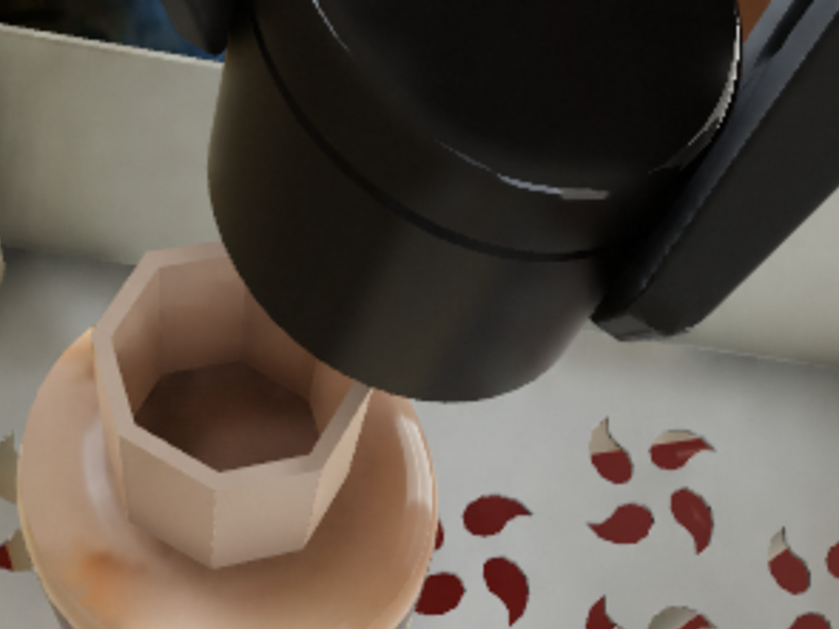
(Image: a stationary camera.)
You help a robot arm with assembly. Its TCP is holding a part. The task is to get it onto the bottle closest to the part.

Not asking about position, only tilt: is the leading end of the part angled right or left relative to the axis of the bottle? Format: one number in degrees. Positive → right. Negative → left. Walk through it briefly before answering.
Leading end at [411, 211]
10 mm back along its center line: [471, 96]
If it were straight, that would be at [443, 91]
The difference has a component of 29.6 px right
At about 17.78 px/mm, that's 29.6 / 17.78 = 1.7 mm
Its top leans asin(1.7 / 10) = 10° that way, so its leading end points left
So: -10
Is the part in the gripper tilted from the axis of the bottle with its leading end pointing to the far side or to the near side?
Near side
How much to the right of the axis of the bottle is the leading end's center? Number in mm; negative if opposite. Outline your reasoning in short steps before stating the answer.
Leading end at [411, 211], bottle at [234, 359]
Gap along the axis ≈ 18.9 mm
Pushed straight on, it lands at [369, 371]
Its miss has a component of 135.3 px right
Scale that way ≈ 12.93 px/mm
Offset = 135.3 / 12.93 = 10.5 mm
So: 10.5
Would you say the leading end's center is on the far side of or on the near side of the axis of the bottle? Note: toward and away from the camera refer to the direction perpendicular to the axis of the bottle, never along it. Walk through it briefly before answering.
Leading end at [411, 211], bottle at [234, 359]
Gap along the axis ≈ 18.9 mm
Pushed straight on, it lands at [369, 371]
Its miss has a component of 16.6 px to the far side
Scale that way ≈ 11.54 px/mm
Offset = 16.6 / 11.54 = 1.4 mm
So: Far side
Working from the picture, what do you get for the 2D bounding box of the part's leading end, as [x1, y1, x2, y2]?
[207, 27, 595, 403]
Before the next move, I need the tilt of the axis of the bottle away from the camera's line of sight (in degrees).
31
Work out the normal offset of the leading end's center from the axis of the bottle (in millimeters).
10.6
